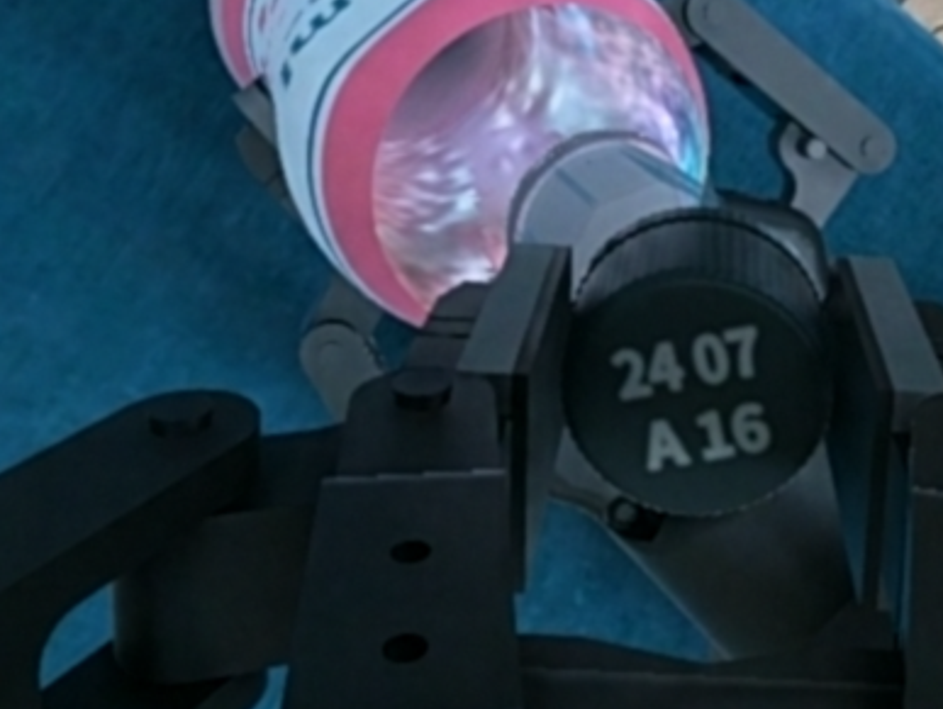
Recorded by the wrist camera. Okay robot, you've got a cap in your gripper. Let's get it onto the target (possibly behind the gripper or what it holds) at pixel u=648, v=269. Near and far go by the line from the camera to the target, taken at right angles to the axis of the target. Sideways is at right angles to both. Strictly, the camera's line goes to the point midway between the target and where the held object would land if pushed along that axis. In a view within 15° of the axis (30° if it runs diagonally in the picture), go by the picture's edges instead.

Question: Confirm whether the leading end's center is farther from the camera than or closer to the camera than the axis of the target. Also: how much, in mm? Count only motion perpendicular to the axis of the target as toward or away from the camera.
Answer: Farther, 5.8 mm
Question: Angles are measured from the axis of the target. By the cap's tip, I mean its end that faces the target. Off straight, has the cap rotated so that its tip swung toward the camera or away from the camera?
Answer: Away from the camera
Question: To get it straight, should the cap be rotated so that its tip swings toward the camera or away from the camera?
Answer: Toward the camera
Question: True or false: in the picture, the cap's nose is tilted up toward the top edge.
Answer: True
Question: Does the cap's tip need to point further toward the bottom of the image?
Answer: Yes
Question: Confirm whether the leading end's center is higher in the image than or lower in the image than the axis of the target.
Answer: Lower
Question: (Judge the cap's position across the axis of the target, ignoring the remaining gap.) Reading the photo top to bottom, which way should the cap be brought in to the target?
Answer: Toward the top
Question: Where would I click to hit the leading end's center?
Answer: (697, 324)
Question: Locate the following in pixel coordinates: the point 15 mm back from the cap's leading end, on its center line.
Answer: (696, 384)
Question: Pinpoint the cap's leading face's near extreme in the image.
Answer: (615, 231)
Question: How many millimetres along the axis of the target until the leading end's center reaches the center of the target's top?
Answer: 7.3 mm
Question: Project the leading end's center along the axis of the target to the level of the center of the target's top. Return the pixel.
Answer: (672, 301)
